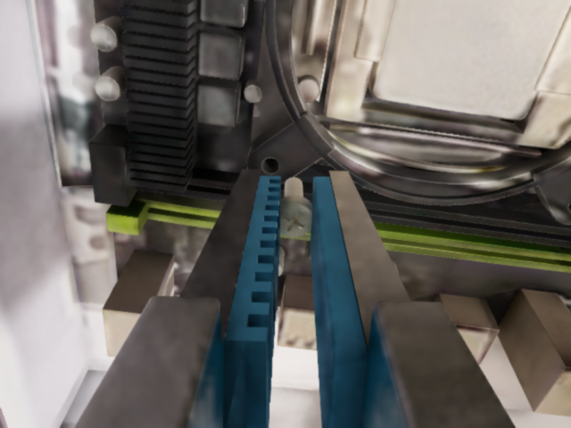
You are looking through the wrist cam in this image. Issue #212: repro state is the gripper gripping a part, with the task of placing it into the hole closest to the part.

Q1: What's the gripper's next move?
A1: Shift the part 0.0057 m to the left and 0.0027 m further from the camera. Then guide it straight in.
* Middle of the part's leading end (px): [293, 184]
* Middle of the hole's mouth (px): [270, 165]
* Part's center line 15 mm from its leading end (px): [293, 221]
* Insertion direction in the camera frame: [0.03, -0.54, 0.84]
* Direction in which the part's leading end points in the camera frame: [0.01, -0.53, 0.85]
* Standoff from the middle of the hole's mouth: 0.0132 m
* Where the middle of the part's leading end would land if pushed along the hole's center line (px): [294, 158]
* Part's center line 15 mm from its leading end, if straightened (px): [292, 222]
